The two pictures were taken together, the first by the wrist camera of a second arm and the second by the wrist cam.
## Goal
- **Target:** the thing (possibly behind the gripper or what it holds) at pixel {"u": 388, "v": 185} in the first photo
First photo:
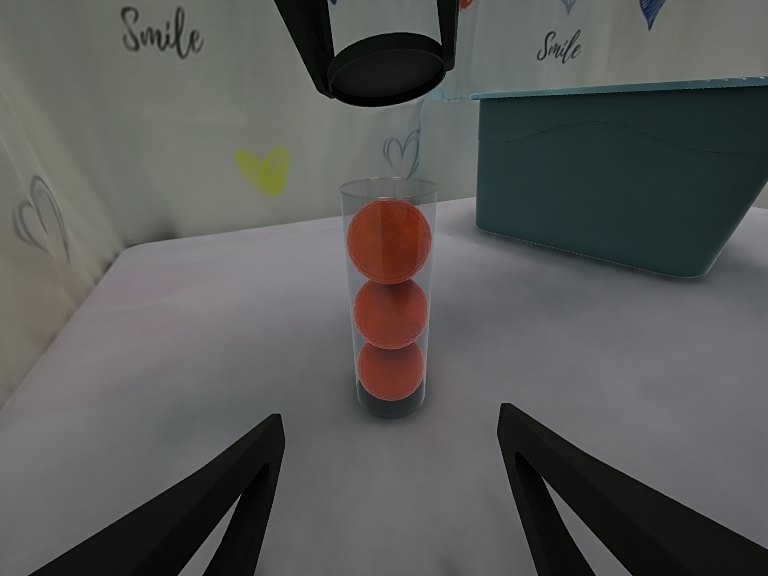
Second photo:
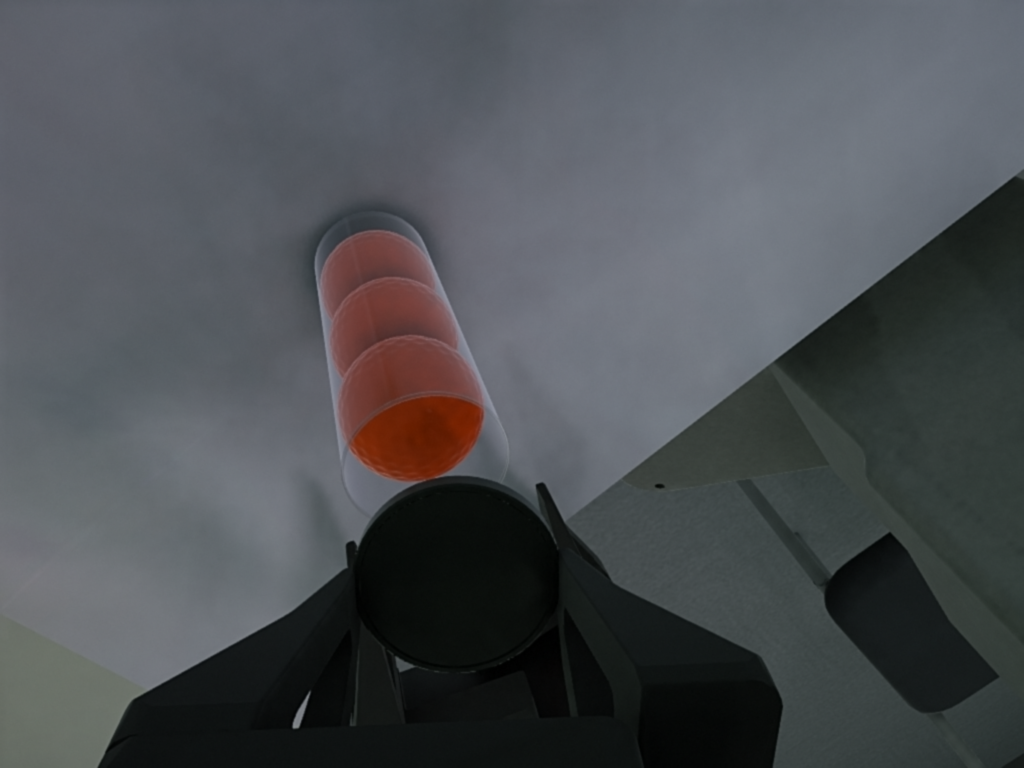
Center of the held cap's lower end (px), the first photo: [387, 83]
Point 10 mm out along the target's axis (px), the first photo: [388, 162]
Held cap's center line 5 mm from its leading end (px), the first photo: [385, 69]
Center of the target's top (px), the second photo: [427, 465]
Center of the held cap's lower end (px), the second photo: [457, 571]
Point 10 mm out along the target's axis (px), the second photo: [434, 489]
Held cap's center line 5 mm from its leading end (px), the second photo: [457, 582]
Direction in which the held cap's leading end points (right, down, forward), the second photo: [-0.07, -0.26, 0.96]
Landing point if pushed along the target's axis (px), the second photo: [428, 466]
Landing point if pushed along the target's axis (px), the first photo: [388, 185]

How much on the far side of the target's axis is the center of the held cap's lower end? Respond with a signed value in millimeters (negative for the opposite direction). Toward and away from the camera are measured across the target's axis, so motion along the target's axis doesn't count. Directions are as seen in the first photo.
0

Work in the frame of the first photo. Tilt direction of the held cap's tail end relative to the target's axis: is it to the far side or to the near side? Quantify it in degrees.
19.2° to the far side

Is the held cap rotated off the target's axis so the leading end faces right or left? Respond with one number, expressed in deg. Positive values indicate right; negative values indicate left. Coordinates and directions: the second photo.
6.8

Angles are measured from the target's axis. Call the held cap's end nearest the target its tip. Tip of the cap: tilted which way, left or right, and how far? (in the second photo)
6.8° to the right

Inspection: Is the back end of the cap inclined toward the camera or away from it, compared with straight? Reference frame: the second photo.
The back end is inclined 19.1° toward the camera.

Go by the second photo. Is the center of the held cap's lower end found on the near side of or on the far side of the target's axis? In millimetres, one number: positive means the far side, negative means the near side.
0
